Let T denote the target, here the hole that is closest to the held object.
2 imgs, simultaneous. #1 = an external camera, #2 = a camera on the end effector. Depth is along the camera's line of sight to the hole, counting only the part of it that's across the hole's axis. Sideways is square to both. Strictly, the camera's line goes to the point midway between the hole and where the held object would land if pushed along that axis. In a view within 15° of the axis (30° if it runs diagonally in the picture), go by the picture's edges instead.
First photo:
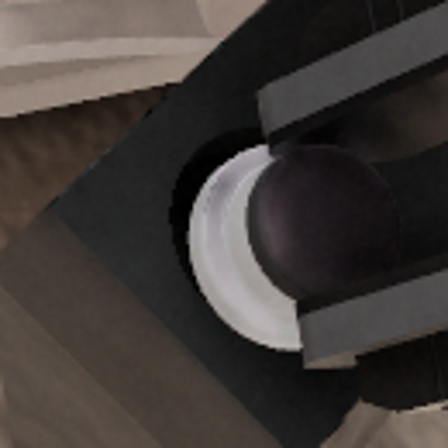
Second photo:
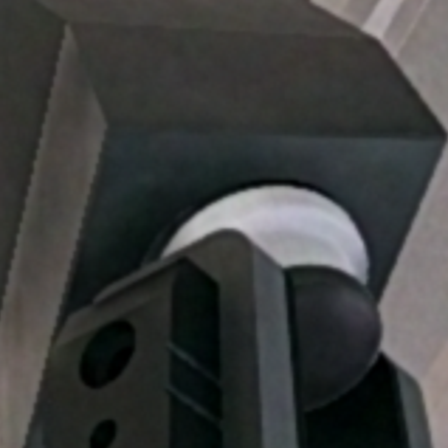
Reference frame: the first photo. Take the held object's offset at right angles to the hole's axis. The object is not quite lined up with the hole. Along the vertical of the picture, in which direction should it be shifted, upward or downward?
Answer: Upward
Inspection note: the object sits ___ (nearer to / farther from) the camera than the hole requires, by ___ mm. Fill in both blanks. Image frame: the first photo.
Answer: Nearer to, 4 mm
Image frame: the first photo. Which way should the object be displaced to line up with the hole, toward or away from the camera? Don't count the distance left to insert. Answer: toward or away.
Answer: away
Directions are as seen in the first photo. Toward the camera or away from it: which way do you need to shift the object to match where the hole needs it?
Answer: Away
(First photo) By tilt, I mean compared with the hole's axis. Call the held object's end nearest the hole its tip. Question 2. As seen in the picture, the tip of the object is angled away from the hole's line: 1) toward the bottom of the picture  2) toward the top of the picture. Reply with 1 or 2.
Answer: 2
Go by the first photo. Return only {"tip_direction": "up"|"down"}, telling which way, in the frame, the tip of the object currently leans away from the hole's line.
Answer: {"tip_direction": "up"}
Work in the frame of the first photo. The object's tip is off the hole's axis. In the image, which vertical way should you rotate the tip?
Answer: Down
